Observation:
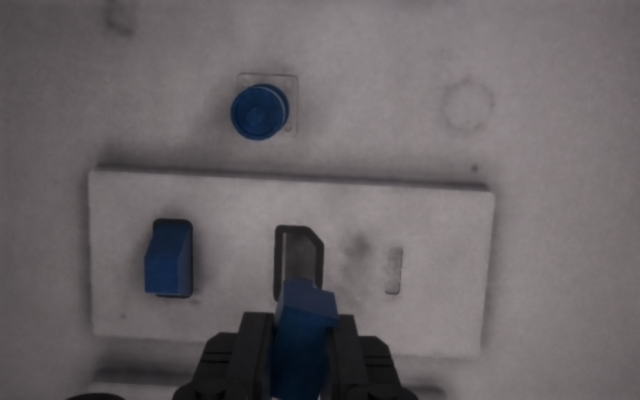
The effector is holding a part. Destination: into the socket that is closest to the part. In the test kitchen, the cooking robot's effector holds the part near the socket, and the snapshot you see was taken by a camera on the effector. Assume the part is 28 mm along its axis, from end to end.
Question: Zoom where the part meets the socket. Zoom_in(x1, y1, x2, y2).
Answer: zoom_in(220, 200, 410, 390)
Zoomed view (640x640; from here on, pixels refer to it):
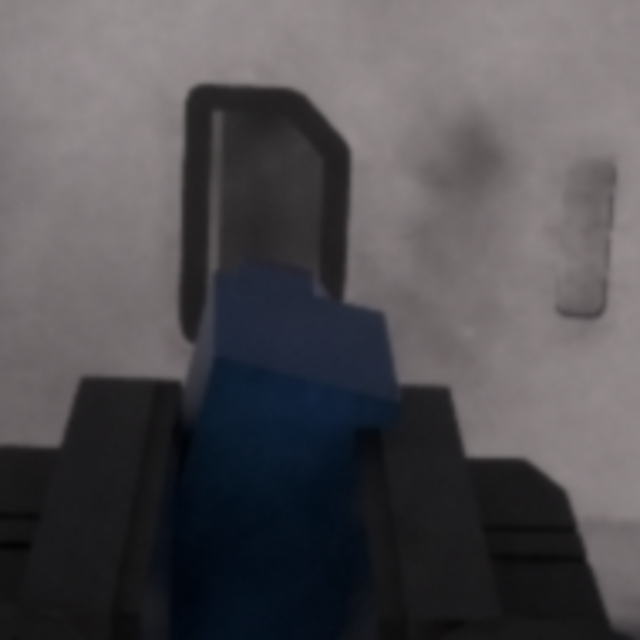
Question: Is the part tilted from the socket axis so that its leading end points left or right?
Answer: left
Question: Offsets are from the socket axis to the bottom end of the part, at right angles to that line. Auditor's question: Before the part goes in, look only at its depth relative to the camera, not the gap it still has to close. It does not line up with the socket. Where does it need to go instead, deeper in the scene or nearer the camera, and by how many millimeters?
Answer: Nearer the camera, 3.1 mm
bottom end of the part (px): (266, 374)
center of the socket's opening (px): (264, 220)
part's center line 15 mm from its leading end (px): (264, 452)
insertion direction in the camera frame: [0.04, -0.20, 0.98]
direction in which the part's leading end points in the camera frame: [-0.02, -0.20, 0.98]
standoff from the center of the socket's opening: 27.5 mm
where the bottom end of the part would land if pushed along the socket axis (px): (289, 260)
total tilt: 4°
